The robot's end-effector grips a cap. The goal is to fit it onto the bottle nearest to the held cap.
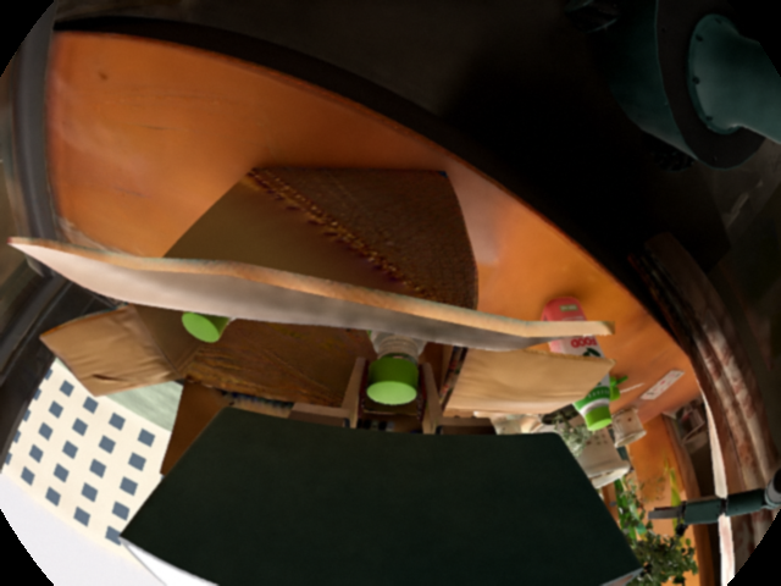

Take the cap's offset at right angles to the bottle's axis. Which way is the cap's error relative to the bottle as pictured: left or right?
Left
